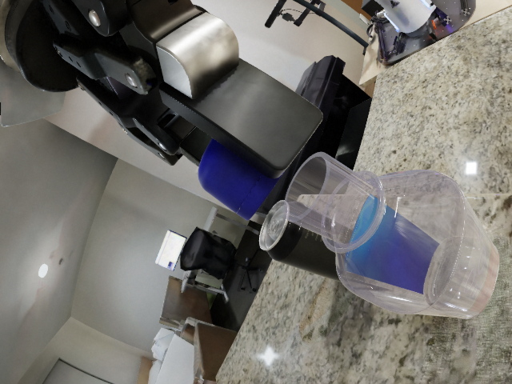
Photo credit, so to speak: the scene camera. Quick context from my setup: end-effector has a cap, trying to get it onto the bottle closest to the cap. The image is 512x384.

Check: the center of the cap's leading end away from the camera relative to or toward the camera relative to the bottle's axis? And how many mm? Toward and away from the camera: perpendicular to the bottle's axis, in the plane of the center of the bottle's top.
toward, 0.8 mm
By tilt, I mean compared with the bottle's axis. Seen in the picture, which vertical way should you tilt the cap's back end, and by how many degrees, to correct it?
Down, 7°
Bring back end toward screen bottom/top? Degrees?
Toward screen bottom, 7°
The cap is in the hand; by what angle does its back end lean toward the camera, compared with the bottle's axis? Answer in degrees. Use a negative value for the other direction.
-15
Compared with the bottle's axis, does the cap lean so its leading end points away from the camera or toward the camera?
toward
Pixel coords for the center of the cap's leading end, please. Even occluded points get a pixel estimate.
(275, 179)
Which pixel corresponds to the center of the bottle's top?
(304, 185)
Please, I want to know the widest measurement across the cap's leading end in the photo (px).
100 px
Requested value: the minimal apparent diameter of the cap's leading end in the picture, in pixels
5 px
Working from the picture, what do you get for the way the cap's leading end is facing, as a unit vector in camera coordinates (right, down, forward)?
[0.83, 0.56, 0.01]
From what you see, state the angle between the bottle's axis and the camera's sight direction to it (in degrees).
65°
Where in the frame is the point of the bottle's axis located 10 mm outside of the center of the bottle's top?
(278, 172)
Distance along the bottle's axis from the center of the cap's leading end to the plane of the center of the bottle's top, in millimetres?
10.2 mm
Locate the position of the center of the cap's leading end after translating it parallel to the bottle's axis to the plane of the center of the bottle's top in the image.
(302, 193)
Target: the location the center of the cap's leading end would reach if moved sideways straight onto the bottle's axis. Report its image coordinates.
(278, 171)
